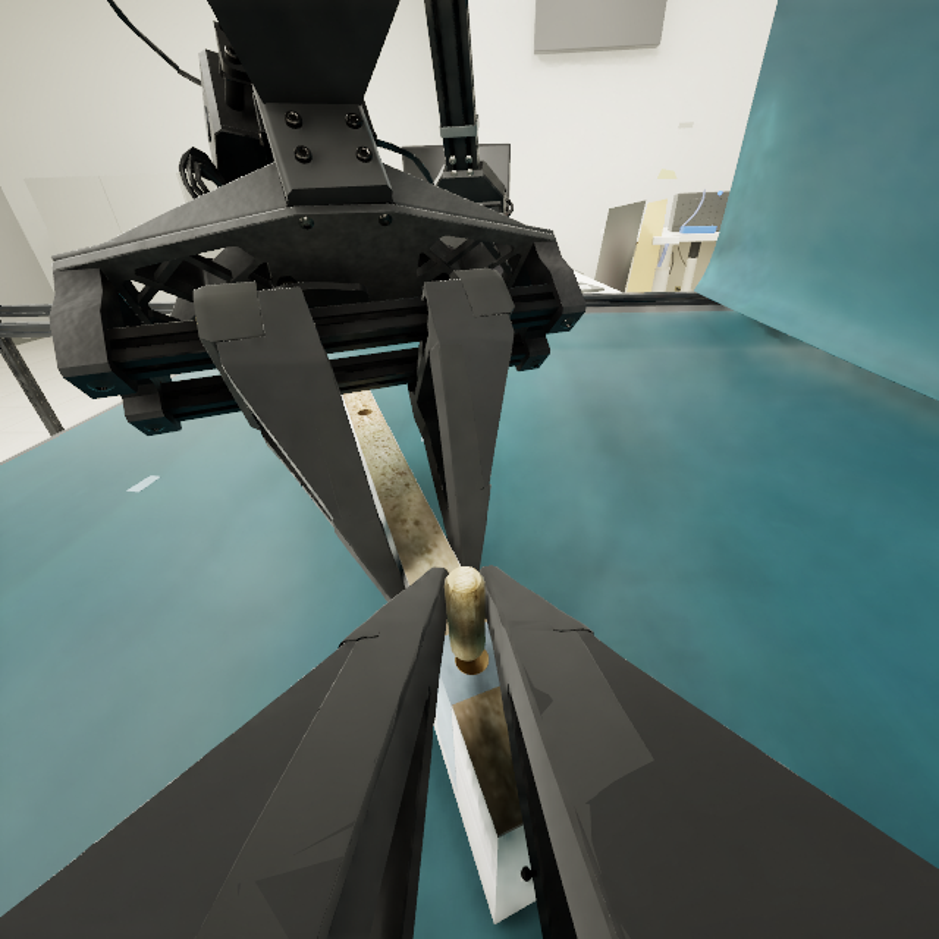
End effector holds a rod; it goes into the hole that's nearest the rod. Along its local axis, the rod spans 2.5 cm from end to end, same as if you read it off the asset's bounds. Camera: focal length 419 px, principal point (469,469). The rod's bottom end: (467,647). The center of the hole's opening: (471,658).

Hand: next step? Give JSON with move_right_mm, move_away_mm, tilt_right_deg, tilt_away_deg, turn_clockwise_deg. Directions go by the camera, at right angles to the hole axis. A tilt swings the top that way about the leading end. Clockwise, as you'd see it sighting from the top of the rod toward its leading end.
{"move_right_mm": 0.8, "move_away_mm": 0.3, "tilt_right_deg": 0, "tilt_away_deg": 6, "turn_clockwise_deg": 0}

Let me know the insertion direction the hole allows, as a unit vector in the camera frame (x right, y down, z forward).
[0.03, 0.85, 0.52]

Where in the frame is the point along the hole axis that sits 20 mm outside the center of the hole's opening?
(469,600)

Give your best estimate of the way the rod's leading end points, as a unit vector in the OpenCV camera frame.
[0.03, 0.79, 0.61]

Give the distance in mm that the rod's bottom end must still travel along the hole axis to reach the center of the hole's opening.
5 mm

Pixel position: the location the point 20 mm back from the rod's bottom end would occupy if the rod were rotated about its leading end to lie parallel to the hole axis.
(465,585)

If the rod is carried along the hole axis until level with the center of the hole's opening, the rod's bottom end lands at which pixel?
(468,660)
